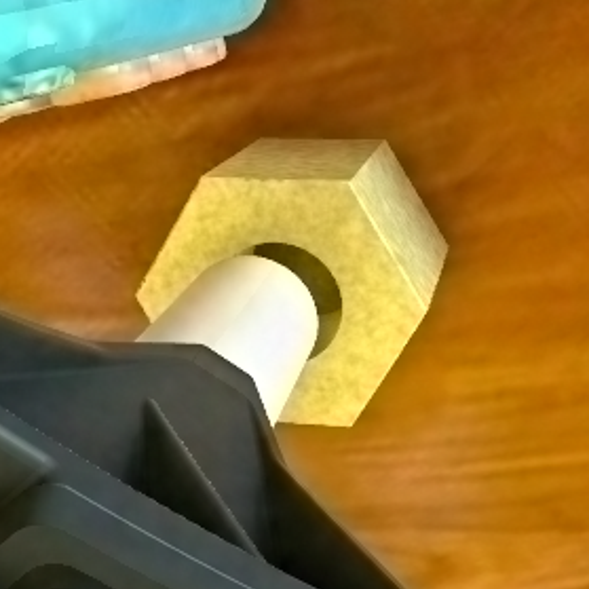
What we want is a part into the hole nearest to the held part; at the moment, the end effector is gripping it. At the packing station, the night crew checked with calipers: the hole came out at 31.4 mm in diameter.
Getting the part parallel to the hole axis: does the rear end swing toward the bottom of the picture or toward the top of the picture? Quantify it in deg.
0.4° up

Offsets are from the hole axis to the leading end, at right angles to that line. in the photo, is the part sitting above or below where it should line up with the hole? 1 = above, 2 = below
1

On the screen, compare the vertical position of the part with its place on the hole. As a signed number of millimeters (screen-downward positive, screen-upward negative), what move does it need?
+1.3 mm

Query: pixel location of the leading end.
(251, 318)

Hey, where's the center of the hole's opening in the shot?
(275, 305)

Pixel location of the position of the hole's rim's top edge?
(276, 241)

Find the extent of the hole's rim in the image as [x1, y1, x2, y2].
[211, 242, 342, 366]

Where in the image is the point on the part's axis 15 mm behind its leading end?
(234, 341)

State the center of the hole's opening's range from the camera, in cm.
25.9 cm

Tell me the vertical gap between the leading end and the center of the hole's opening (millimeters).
14.2

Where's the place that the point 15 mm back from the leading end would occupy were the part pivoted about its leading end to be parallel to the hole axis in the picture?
(232, 341)

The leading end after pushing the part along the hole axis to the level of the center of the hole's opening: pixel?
(267, 299)

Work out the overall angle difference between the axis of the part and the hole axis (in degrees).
1.6
